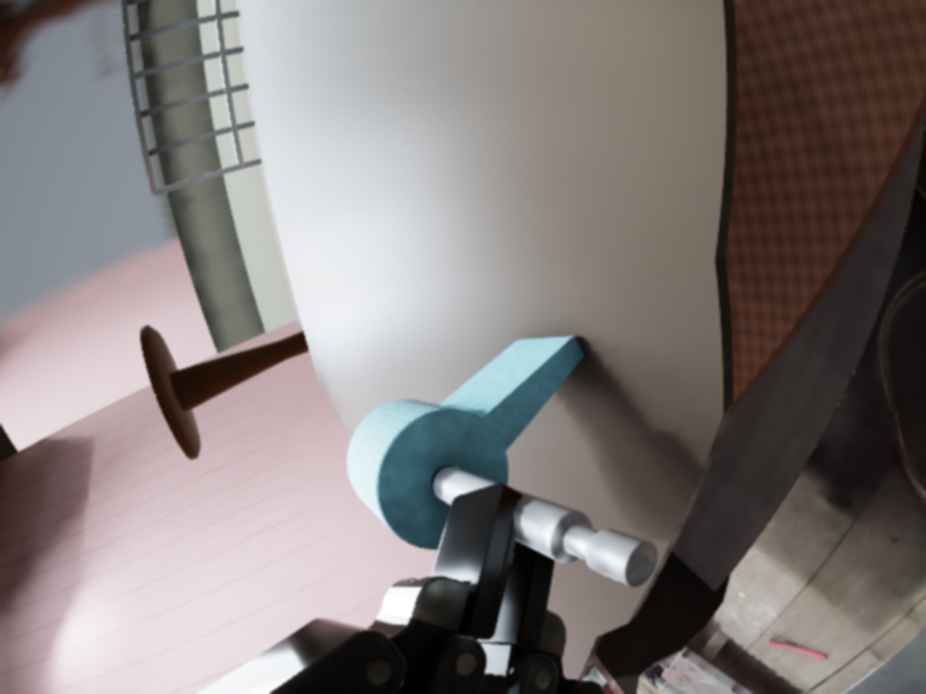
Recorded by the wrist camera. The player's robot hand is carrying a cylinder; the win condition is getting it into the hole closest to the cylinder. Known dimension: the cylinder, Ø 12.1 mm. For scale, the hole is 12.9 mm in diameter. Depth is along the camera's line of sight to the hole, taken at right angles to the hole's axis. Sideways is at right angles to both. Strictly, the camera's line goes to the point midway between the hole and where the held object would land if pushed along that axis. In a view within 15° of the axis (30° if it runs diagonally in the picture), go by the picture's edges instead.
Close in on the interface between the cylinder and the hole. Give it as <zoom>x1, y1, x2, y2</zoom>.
<zoom>350, 400, 500, 550</zoom>
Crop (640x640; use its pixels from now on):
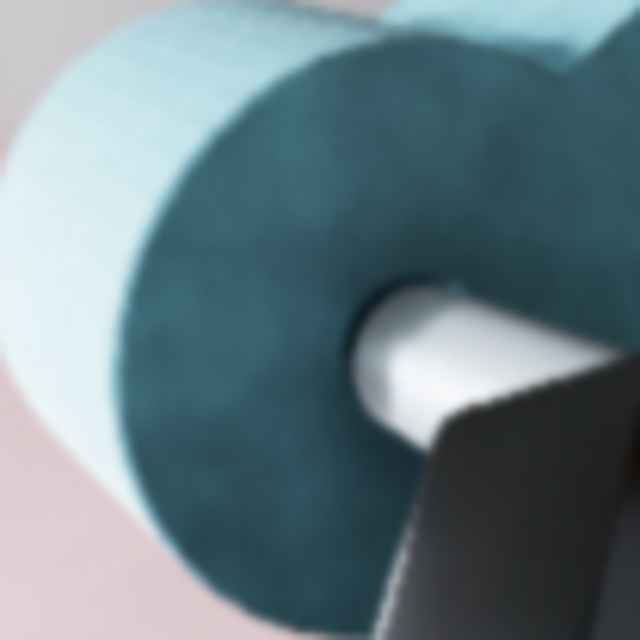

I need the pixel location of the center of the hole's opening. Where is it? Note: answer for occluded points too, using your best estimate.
x=415, y=351

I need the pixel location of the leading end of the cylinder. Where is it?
x=421, y=358

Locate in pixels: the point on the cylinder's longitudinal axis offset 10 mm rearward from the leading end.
x=475, y=384

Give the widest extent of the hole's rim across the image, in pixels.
159 px

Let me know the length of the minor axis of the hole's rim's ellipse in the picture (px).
137 px

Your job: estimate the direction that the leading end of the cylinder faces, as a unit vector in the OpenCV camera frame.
[-0.43, 0.08, 0.90]

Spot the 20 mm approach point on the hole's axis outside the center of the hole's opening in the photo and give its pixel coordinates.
x=539, y=416

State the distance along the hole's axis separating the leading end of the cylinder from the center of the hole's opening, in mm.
2 mm

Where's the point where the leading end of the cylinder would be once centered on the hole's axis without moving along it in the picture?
x=427, y=357

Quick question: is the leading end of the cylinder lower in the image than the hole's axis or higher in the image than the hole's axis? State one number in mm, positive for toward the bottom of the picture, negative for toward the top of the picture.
0

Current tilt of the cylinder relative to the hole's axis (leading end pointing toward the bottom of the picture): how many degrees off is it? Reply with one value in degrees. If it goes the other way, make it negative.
1

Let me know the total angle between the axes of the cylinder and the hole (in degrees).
4°
